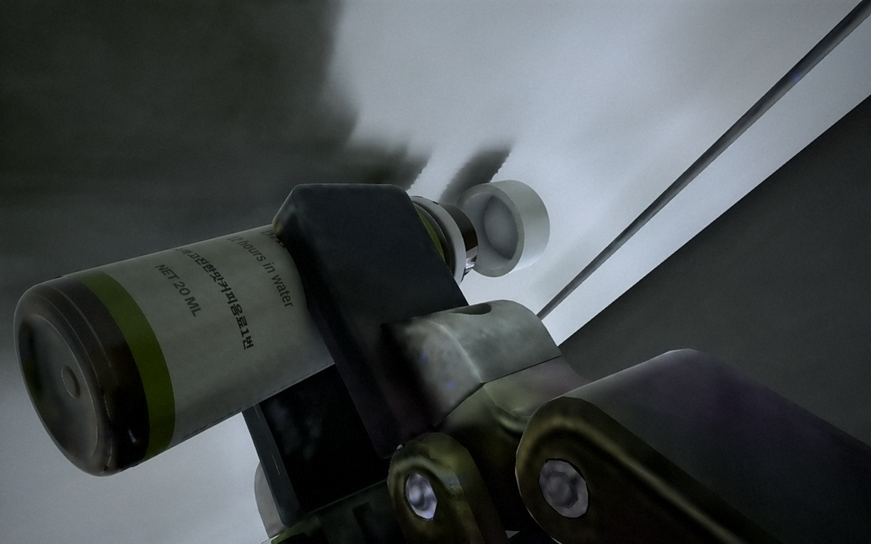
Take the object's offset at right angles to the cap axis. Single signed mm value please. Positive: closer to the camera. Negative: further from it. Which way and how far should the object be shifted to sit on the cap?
-3
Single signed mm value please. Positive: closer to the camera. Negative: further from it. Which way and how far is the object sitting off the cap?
3
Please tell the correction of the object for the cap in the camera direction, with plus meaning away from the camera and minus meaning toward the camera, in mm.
+3 mm
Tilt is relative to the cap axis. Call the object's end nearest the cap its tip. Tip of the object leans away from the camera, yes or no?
Yes
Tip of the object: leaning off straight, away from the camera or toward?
Away
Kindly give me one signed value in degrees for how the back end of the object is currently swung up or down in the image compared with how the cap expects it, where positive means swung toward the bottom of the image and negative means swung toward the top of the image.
+3°
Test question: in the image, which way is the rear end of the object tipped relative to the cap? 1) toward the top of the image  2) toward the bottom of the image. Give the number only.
2
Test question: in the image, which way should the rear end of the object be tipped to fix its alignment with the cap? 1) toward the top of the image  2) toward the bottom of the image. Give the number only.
1
